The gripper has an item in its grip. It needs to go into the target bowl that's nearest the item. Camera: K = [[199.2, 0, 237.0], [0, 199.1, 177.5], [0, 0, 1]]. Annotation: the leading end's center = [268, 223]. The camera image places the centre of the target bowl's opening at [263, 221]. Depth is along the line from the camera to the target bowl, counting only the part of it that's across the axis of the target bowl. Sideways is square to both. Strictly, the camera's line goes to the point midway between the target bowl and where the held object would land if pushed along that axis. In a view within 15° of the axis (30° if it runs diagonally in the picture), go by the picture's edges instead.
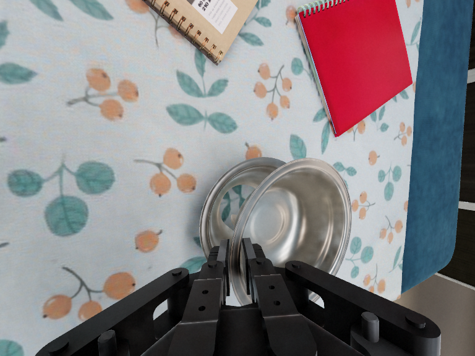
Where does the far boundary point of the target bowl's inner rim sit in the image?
[301, 241]
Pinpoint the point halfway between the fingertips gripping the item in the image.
[236, 254]
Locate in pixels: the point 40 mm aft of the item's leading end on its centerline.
[298, 238]
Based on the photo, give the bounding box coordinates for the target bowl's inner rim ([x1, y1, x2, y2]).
[207, 164, 306, 278]
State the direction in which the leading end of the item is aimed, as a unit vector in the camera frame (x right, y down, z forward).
[-0.50, -0.12, 0.86]
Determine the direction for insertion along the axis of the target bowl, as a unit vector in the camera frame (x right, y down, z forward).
[-0.42, -0.08, 0.91]
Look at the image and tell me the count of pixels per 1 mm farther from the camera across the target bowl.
0.8
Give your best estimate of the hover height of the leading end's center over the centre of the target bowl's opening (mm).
8.0 mm
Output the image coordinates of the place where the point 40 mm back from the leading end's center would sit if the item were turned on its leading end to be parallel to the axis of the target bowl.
[295, 237]
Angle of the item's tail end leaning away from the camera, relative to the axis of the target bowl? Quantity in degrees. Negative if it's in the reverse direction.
6
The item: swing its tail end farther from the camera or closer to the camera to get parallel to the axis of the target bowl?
Closer
